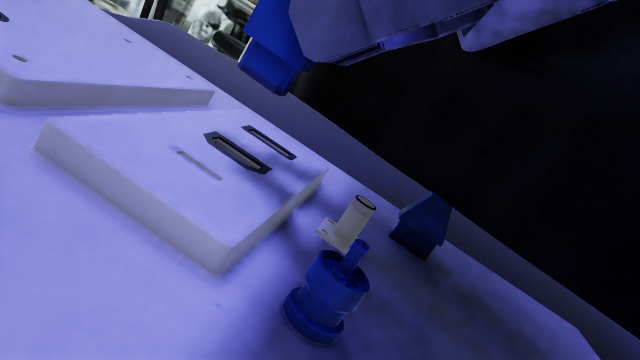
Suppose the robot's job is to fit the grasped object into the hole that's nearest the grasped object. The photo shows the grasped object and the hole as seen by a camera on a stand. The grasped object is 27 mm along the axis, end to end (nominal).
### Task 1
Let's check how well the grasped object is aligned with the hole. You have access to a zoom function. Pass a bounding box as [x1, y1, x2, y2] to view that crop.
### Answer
[120, 0, 350, 230]
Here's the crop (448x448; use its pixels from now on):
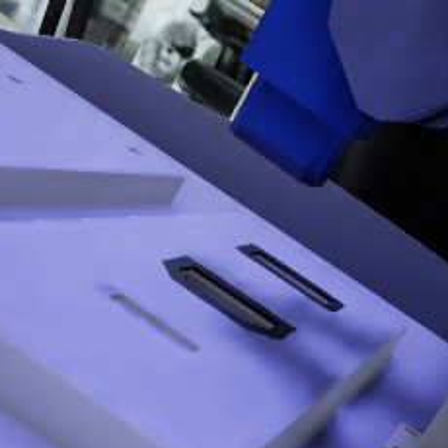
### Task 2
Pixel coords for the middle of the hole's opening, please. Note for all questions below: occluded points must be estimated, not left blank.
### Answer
[226, 297]
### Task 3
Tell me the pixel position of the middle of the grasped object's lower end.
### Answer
[274, 158]
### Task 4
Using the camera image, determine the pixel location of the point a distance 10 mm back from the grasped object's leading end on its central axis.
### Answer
[305, 104]
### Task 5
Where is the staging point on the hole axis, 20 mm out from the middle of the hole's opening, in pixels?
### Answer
[285, 196]
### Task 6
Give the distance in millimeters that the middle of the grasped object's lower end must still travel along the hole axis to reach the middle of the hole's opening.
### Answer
24 mm
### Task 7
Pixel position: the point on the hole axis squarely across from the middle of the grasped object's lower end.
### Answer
[298, 173]
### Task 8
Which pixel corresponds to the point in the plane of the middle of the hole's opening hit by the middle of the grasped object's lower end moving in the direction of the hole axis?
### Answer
[203, 283]
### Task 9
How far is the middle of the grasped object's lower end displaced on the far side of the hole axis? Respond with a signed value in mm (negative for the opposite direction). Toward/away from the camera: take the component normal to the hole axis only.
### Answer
1
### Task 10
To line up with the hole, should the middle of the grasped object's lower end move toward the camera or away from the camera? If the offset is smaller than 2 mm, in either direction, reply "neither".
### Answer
neither
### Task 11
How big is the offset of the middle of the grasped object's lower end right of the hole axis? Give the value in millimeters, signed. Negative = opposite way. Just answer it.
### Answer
-4
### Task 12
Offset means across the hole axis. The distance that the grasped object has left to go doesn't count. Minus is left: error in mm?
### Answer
-4 mm
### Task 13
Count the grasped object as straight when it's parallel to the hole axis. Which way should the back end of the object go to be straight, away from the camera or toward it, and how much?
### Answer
Away from the camera, 4.5 degrees.
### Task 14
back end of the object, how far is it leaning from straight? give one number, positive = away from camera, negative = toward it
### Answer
-4.5°
